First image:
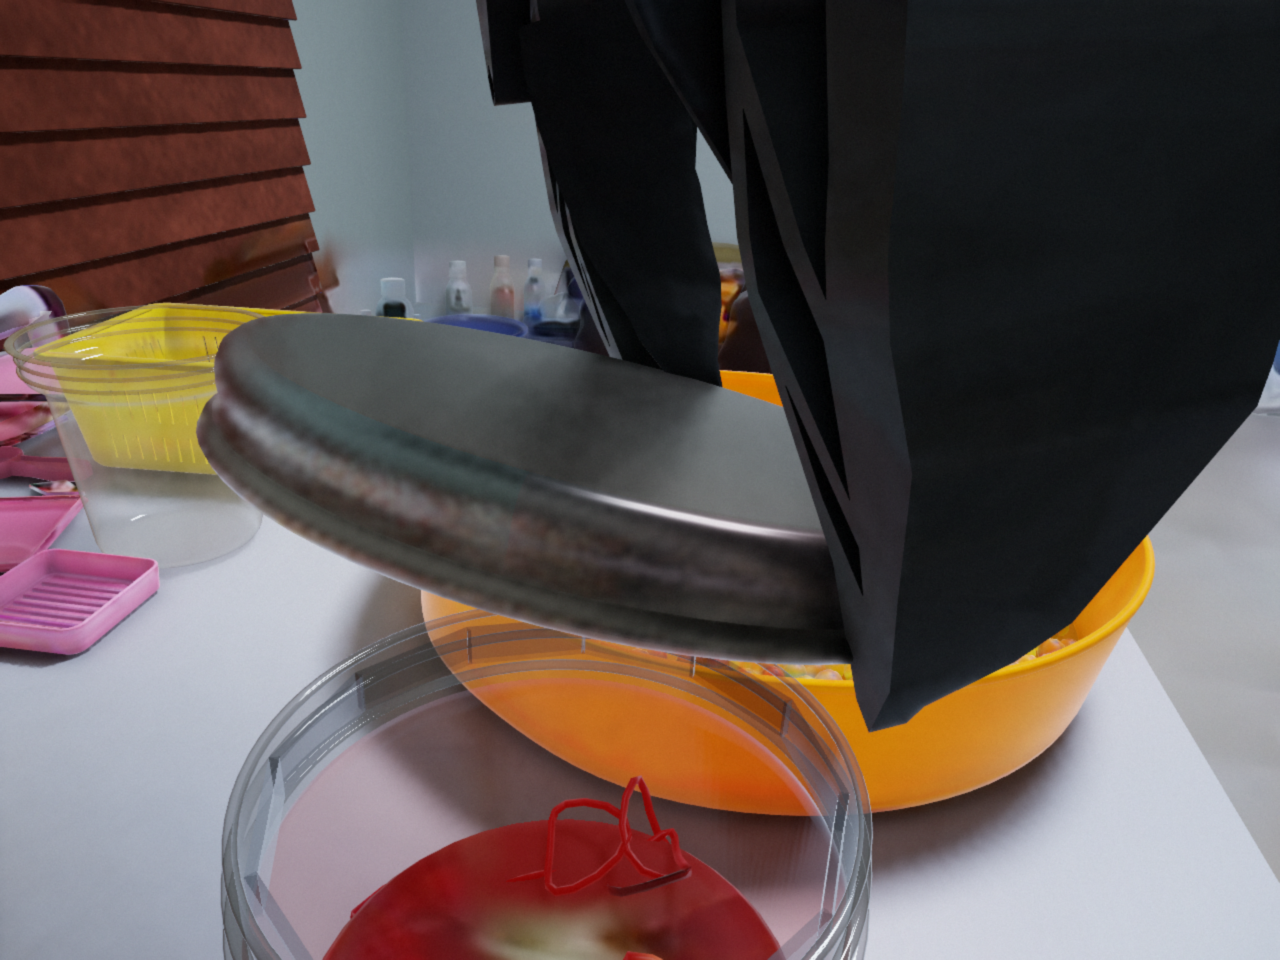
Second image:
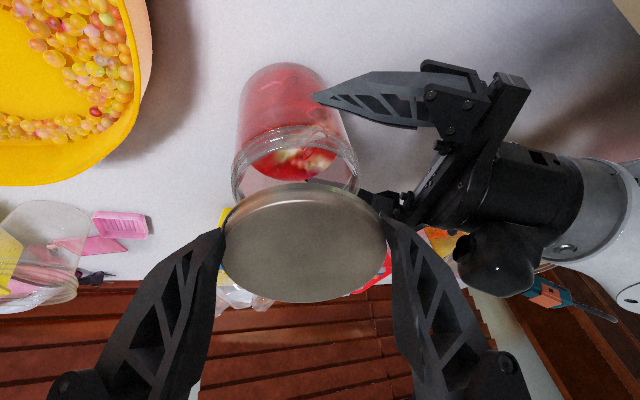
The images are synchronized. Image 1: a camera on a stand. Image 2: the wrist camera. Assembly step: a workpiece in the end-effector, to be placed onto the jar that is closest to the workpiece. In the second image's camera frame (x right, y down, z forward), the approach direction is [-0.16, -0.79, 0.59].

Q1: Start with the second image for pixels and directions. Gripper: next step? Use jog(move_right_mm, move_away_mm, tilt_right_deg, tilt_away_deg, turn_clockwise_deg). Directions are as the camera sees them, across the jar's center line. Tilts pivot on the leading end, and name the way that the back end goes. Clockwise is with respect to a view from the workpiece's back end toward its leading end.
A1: jog(1.2, 4.7, 6, 13, 0)
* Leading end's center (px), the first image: [599, 485]
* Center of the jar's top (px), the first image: [558, 762]
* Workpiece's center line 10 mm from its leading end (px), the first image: [619, 403]
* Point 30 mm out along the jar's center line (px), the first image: [560, 565]
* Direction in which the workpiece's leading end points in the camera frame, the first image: [-0.24, 0.94, 0.24]
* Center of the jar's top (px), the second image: [299, 194]
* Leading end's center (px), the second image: [304, 247]
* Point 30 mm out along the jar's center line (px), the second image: [304, 235]
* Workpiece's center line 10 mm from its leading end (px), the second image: [303, 262]
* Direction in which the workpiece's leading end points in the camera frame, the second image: [-0.05, -0.64, 0.77]
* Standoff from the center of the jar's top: 39.7 mm
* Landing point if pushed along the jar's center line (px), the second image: [296, 190]
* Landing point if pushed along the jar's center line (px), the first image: [590, 751]

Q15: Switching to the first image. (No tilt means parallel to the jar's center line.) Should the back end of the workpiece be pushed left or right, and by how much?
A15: Left, 12°

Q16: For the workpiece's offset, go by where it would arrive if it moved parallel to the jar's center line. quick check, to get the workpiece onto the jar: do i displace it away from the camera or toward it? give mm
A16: toward the camera, 2.2 mm

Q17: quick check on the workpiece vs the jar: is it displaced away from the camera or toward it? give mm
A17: away from the camera, 2.2 mm
